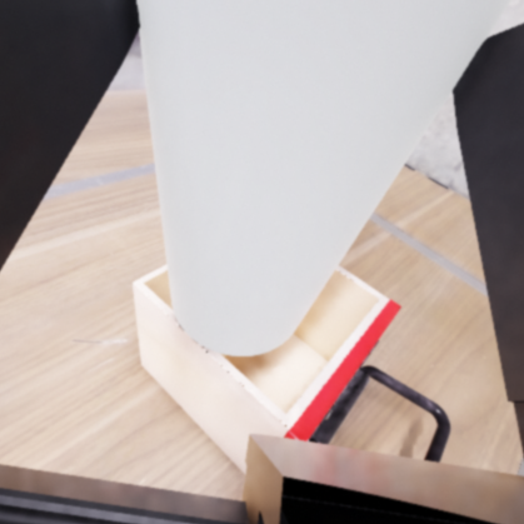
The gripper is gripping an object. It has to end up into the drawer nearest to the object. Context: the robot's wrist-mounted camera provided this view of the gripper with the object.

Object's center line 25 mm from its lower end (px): (245, 268)
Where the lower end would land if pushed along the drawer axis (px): (237, 303)
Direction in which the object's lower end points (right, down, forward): [-0.20, 0.63, 0.75]
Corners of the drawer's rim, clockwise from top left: (142, 282), (261, 218), (379, 299), (286, 415)
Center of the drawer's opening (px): (270, 291)
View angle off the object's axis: 36°
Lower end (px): (238, 297)

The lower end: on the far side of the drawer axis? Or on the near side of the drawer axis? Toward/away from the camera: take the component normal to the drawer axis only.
Near side

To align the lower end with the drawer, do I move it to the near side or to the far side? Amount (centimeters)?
Far side, 1.6 cm
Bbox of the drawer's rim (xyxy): [142, 218, 379, 415]
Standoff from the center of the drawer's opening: 0.5 cm

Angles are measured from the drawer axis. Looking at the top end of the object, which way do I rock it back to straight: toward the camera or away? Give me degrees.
Away from the camera, 5°

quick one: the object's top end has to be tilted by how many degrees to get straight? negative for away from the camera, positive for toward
-5°
